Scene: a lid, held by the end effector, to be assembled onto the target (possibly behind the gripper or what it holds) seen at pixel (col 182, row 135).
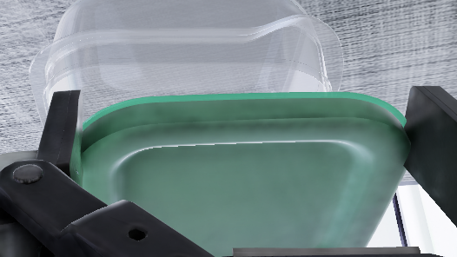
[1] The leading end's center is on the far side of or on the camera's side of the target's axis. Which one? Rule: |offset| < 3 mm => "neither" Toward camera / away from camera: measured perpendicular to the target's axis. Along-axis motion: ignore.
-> neither
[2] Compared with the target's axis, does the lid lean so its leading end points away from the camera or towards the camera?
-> Away
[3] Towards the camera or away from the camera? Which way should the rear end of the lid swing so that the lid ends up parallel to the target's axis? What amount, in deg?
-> Away, 12°
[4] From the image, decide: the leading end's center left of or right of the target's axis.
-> Right
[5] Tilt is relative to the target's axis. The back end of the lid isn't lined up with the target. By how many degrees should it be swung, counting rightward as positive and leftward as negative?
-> -3°
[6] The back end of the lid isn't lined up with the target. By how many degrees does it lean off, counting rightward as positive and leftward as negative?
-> +3°
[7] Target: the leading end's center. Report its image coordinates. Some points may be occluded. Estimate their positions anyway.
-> (229, 196)
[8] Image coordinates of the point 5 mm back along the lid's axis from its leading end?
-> (231, 211)
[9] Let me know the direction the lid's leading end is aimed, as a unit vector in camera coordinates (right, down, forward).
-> [-0.01, -0.71, 0.70]
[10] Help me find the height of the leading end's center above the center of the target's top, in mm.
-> 20.3 mm
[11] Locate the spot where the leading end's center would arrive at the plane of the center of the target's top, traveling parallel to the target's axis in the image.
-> (224, 133)
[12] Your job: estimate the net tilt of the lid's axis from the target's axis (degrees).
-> 12°
